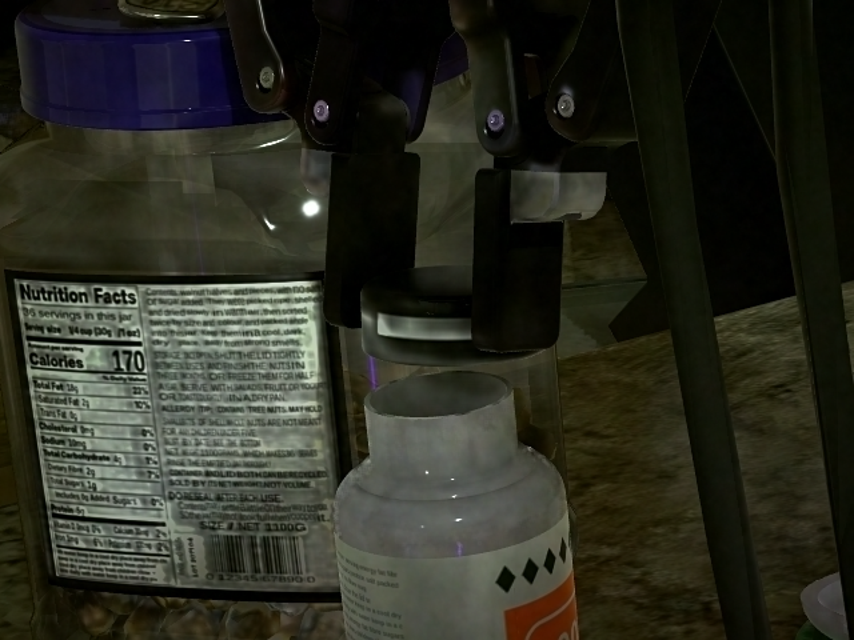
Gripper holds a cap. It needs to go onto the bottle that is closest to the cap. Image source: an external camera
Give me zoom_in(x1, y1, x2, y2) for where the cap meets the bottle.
zoom_in(270, 170, 580, 480)
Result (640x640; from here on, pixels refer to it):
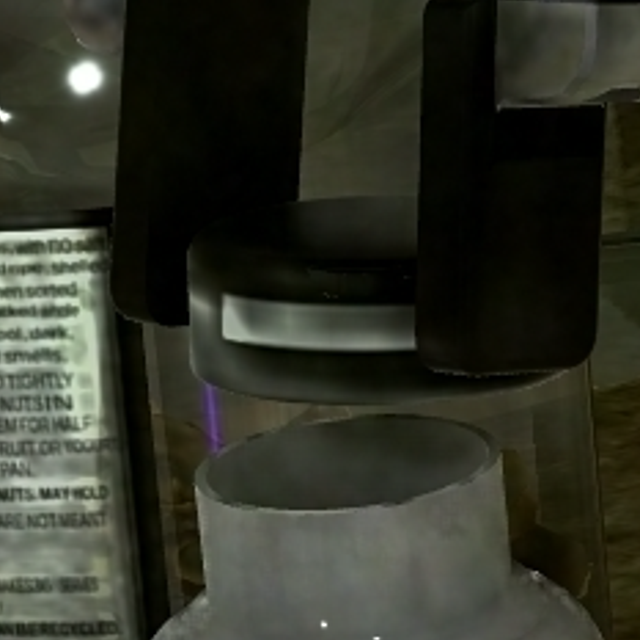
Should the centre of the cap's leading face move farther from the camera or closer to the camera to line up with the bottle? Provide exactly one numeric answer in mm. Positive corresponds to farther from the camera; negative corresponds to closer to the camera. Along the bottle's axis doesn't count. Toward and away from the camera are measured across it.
-10.3
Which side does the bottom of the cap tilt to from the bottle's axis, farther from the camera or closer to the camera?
Closer
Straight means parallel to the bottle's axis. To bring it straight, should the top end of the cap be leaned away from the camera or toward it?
Lean it 5 degrees toward the camera.
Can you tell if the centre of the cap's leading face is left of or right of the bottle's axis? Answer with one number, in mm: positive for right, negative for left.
4.7
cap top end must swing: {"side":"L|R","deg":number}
{"side":"L","deg":4}
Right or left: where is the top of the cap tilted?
right
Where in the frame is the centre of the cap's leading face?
(383, 365)
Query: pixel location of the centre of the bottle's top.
(347, 463)
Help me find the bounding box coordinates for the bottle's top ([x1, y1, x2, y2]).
[195, 414, 499, 514]
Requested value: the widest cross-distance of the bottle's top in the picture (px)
307
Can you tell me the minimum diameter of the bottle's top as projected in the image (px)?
96
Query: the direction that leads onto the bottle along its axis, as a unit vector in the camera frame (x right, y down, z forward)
[0.10, 0.95, 0.28]
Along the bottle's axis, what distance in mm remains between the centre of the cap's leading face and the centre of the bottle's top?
6.9 mm
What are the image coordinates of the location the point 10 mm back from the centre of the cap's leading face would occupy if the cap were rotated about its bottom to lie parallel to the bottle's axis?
(374, 272)
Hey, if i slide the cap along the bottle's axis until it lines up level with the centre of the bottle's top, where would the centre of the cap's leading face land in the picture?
(389, 427)
